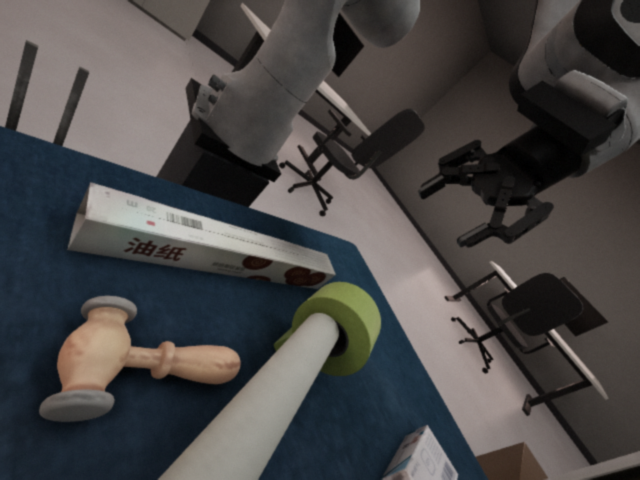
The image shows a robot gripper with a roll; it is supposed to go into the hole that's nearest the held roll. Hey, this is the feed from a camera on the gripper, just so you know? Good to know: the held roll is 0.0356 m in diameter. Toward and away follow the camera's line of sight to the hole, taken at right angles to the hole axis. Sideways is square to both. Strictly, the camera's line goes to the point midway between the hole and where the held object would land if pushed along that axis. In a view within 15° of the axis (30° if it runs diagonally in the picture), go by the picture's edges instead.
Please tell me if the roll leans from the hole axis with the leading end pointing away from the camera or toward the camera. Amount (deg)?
5° away
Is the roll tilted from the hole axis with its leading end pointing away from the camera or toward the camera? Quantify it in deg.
5° away
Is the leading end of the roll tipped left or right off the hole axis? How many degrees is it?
2° left
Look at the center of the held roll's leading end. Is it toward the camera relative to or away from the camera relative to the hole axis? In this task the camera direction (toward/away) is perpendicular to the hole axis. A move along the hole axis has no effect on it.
toward
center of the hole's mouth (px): (328, 337)
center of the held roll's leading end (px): (321, 330)
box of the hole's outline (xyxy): [311, 320, 346, 354]
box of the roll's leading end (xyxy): [304, 312, 338, 347]
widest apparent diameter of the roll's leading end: 37 px
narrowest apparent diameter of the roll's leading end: 32 px
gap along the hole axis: 3.1 mm
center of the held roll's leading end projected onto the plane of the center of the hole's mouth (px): (322, 328)
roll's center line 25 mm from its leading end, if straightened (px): (310, 343)
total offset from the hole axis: 10.2 mm
